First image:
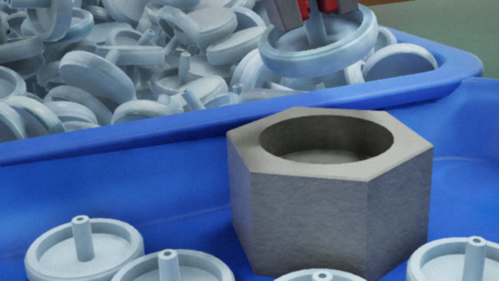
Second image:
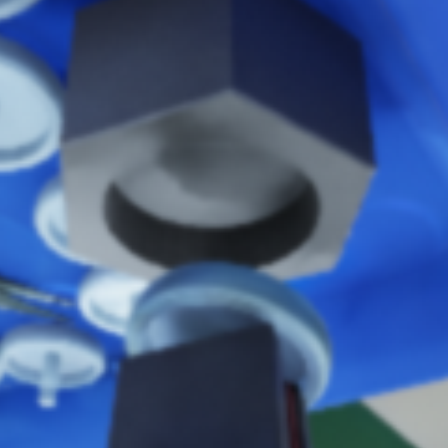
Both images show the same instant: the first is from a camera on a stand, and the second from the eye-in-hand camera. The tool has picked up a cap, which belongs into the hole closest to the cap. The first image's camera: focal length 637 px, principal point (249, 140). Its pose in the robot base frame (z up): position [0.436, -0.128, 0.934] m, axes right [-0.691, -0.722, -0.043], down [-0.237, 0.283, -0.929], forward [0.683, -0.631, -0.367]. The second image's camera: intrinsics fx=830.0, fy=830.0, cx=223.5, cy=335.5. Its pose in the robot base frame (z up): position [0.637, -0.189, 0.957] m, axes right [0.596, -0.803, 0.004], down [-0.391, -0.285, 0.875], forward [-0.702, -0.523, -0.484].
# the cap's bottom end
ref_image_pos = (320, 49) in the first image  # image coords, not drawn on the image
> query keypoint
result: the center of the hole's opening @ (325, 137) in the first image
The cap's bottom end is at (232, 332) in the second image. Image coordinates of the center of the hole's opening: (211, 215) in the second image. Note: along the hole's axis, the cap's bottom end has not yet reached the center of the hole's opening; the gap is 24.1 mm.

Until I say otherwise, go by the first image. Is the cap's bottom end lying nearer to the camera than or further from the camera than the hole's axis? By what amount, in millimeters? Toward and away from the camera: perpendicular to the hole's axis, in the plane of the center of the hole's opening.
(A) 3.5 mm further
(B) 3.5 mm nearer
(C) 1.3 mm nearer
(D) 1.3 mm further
A
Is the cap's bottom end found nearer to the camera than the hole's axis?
no
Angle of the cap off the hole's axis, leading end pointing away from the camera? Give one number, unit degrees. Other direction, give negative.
13
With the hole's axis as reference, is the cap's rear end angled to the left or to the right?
left
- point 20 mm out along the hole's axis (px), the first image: (325, 67)
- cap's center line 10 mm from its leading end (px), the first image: (311, 16)
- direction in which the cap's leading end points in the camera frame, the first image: [0.28, 0.81, 0.52]
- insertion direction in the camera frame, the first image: [0.04, 0.93, 0.37]
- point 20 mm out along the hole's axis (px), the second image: (211, 315)
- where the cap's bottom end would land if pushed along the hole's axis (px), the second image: (231, 209)
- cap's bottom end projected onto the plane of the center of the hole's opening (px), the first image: (320, 132)
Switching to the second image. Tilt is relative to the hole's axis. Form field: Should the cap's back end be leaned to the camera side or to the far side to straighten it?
The back end should be leaned 12° to the far side.
